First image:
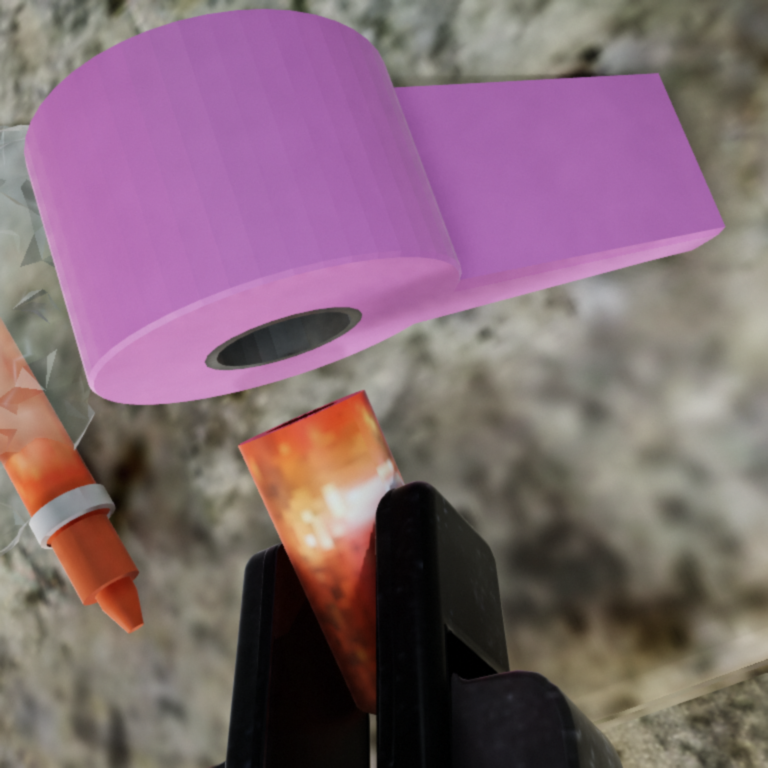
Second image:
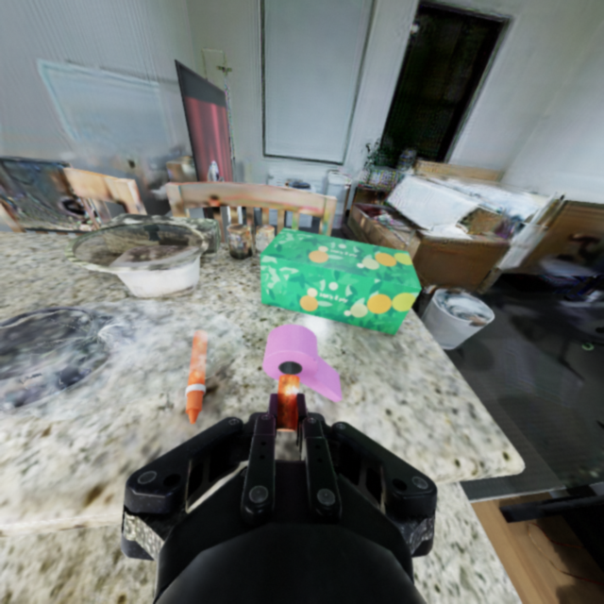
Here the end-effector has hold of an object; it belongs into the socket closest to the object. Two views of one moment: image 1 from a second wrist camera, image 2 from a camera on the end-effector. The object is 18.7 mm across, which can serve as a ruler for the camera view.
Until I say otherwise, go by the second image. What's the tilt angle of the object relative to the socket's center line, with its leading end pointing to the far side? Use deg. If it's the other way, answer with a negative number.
-12
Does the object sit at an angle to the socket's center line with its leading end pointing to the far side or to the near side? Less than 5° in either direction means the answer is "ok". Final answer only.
near side
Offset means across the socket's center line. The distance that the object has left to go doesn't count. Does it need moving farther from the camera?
Yes.
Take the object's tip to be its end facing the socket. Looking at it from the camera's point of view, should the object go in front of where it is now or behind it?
behind
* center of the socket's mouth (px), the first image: (285, 340)
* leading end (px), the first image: (301, 417)
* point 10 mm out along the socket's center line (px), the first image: (307, 406)
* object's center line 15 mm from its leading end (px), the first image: (345, 516)
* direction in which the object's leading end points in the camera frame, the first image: [-0.40, -0.92, -0.04]
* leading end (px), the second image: (289, 378)
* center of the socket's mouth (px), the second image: (290, 368)
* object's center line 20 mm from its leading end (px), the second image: (287, 401)
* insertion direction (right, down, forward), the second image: [0.02, -0.64, 0.77]
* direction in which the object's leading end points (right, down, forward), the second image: [0.04, -0.78, 0.62]
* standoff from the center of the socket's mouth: 11.4 mm
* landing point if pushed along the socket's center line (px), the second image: (290, 367)
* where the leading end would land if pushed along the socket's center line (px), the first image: (276, 340)
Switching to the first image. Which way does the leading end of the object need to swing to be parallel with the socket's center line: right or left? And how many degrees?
6° right
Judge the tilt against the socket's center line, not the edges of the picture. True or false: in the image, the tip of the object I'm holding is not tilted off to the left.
False
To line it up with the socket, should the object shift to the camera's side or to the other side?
the other side
